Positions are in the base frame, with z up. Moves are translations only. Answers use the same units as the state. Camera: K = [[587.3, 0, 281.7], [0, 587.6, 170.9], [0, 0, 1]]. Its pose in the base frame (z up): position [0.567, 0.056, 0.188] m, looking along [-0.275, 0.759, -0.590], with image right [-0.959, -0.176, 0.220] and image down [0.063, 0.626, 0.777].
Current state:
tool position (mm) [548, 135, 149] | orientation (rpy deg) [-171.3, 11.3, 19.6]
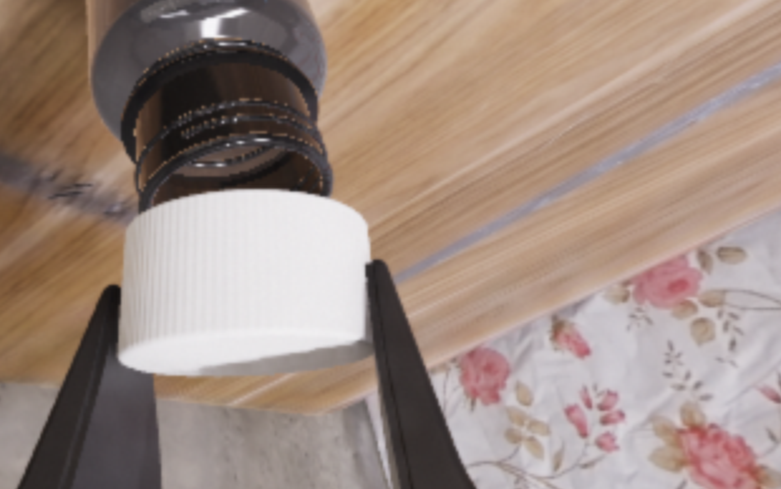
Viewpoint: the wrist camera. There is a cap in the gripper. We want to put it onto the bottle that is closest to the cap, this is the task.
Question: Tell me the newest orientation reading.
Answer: [-171.3, 11.3, 19.6]
